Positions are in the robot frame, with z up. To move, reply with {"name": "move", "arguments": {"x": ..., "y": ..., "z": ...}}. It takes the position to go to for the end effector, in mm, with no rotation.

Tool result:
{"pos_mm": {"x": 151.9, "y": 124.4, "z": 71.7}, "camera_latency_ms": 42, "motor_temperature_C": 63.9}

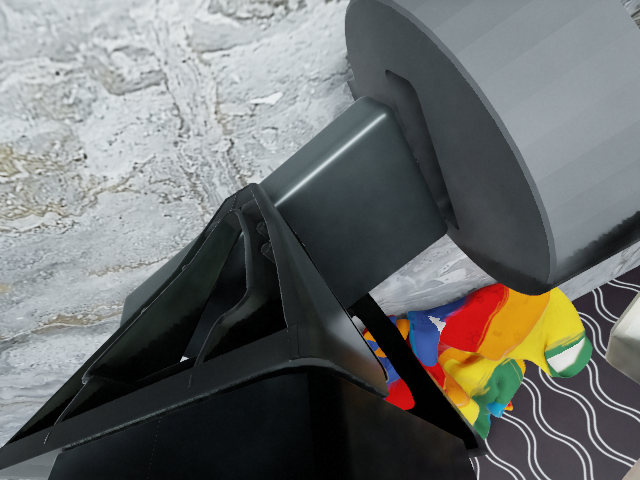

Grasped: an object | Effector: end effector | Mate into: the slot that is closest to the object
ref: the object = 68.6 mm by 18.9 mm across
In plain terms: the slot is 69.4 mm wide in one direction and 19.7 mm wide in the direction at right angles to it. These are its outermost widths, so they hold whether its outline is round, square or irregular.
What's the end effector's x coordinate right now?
151.9
